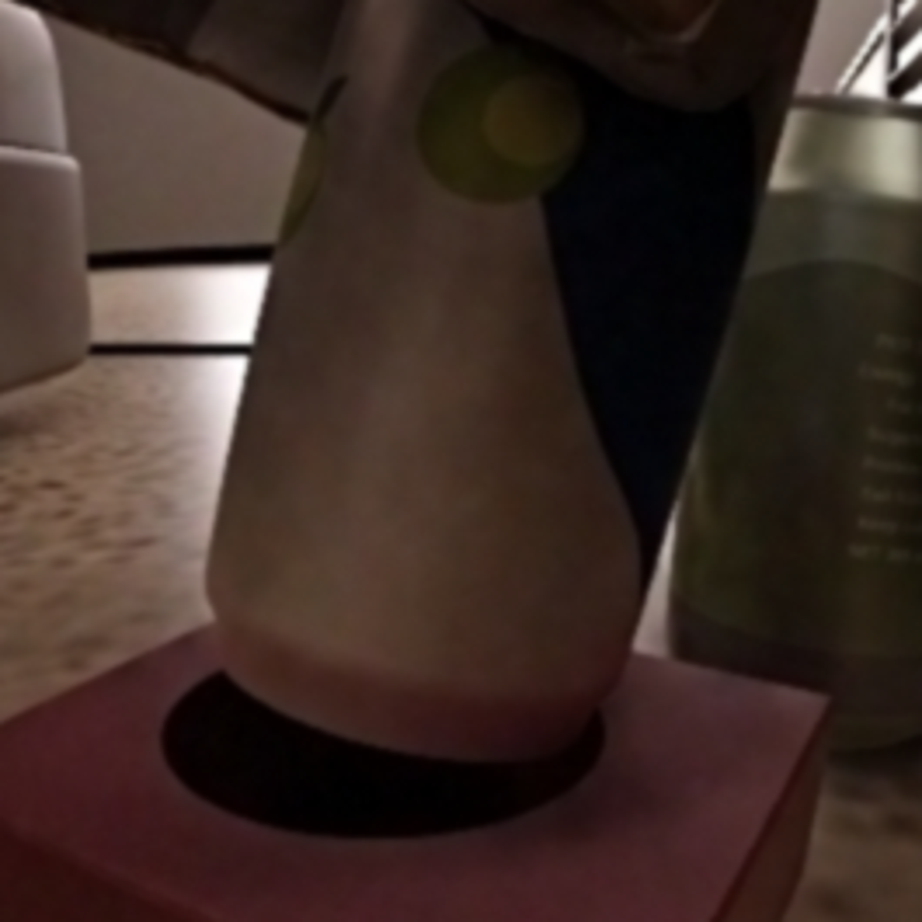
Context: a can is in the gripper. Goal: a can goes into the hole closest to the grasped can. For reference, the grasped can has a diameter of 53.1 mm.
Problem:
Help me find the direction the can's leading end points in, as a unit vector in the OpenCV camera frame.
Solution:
[-0.26, 0.91, 0.31]

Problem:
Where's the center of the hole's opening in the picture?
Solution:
[383, 718]

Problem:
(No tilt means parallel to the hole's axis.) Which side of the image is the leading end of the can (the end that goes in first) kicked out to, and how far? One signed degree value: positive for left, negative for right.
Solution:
13°

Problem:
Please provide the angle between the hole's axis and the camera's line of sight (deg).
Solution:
64 deg

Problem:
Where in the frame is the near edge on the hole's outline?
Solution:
[383, 838]

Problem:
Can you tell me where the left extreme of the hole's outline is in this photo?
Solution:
[164, 720]

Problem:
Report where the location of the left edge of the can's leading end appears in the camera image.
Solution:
[216, 644]

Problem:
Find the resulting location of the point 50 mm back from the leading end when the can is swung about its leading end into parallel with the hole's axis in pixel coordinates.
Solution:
[405, 276]

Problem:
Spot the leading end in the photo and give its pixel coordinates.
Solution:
[400, 682]

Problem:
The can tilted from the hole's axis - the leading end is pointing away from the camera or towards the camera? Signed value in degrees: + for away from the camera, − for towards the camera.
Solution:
-4

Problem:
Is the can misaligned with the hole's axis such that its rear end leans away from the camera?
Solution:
Yes

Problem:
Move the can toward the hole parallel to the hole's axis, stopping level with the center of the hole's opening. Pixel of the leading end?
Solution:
[400, 721]
